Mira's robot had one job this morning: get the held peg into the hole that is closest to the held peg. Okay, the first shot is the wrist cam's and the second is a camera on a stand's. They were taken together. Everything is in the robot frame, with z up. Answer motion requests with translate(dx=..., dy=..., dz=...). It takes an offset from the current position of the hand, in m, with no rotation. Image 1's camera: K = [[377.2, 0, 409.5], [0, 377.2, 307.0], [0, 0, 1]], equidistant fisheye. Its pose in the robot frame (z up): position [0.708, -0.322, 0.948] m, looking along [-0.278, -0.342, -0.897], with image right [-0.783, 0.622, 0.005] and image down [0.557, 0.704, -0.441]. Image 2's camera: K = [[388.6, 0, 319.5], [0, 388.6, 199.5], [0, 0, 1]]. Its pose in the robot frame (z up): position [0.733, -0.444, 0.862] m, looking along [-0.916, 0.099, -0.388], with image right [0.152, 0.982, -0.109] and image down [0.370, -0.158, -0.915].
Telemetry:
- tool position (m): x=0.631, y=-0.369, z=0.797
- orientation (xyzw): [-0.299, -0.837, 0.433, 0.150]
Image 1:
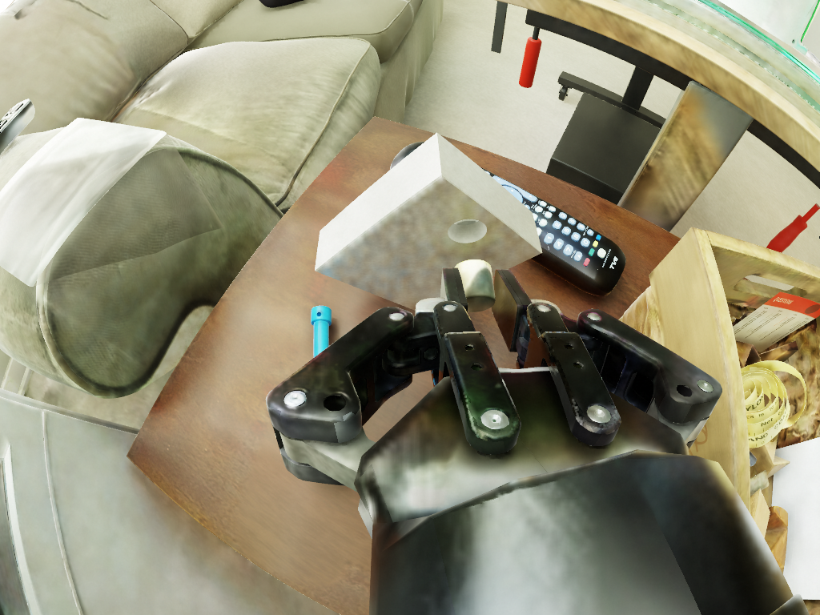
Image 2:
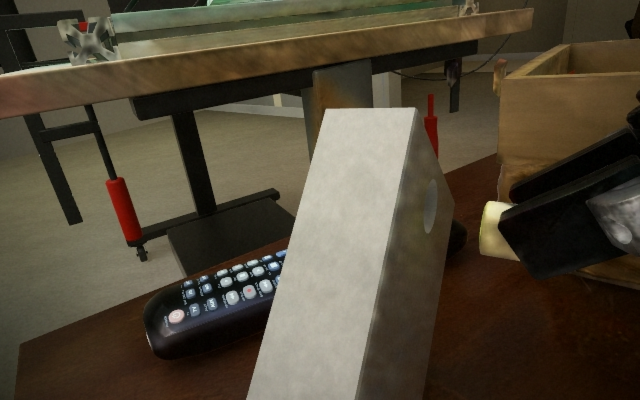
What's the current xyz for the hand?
x=0.631, y=-0.369, z=0.797
